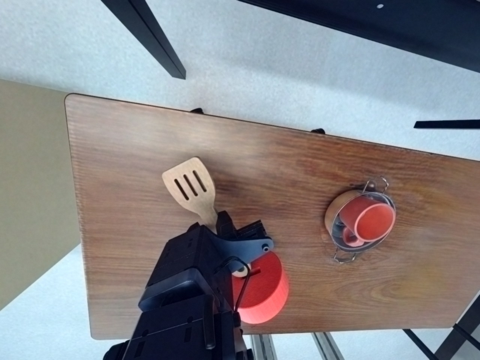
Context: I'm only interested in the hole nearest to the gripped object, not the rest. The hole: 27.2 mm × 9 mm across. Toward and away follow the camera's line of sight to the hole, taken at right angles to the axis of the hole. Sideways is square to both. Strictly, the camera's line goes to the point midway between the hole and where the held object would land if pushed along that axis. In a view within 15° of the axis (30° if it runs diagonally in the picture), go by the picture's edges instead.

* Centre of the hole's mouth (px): (250, 273)
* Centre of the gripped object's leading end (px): (244, 273)
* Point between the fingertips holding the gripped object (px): (213, 223)
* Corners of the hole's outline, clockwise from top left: (240, 274), (259, 266), (260, 272), (240, 280)
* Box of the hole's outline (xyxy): [240, 266, 260, 280]
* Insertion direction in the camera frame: [0.39, 0.86, 0.32]
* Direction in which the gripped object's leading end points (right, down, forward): [0.41, 0.85, 0.32]
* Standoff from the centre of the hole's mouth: 4.7 mm
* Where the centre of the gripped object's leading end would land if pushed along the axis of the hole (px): (246, 276)
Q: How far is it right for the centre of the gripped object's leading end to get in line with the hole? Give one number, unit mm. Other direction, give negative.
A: 6.2
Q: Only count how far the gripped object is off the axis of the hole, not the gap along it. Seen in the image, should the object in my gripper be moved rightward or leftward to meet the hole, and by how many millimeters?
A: Rightward, 6.2 mm
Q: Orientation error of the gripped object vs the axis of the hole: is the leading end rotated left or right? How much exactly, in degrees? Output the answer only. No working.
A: Right, 1°
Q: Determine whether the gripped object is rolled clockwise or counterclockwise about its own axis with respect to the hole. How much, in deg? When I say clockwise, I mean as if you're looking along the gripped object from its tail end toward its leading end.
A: 0°
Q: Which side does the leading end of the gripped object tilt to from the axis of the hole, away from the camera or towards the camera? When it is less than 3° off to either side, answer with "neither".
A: neither
